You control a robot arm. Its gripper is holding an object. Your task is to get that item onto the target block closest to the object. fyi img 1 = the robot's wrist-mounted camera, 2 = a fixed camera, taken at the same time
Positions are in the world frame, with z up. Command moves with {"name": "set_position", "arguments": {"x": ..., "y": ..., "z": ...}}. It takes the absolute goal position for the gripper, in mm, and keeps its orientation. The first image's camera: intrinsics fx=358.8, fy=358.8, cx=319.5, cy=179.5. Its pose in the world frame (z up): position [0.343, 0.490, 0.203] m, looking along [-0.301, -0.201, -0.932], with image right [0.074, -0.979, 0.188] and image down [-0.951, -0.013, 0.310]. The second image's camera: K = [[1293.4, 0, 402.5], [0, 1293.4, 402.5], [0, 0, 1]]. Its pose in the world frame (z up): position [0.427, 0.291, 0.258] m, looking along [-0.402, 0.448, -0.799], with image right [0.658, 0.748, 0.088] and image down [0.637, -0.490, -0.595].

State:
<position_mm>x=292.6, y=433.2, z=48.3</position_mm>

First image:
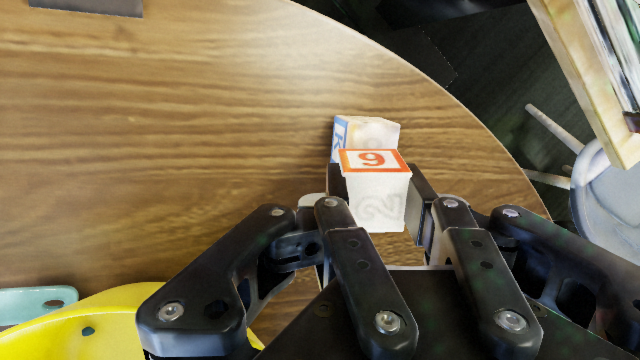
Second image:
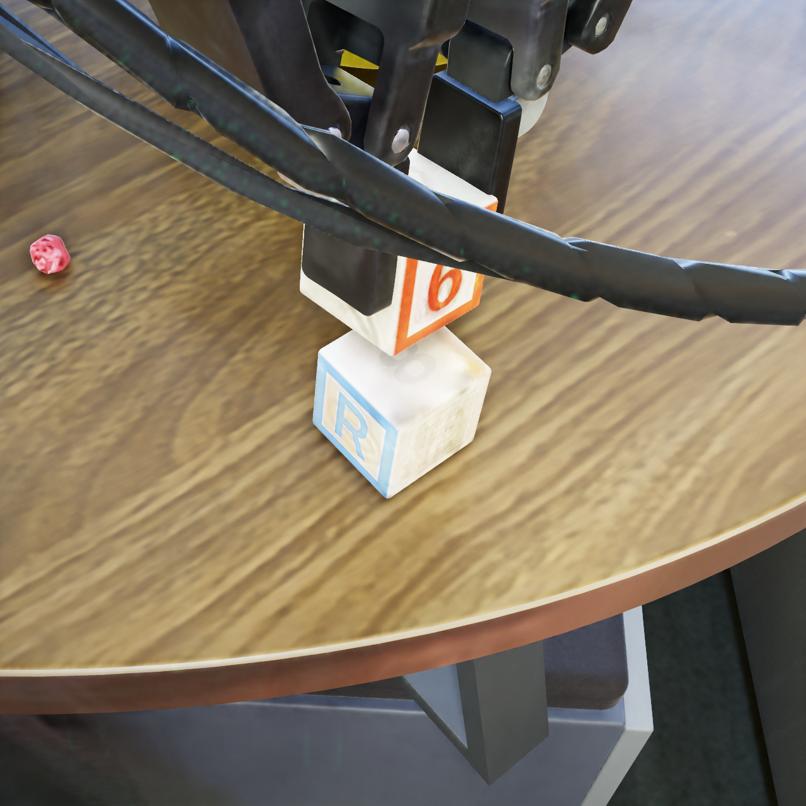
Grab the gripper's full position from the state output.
x=292.6, y=433.2, z=48.3

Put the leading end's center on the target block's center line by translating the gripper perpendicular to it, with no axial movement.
{"name": "set_position", "arguments": {"x": 304.3, "y": 428.5, "z": 48.3}}

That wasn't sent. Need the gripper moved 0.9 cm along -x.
{"name": "set_position", "arguments": {"x": 283.6, "y": 433.2, "z": 48.3}}
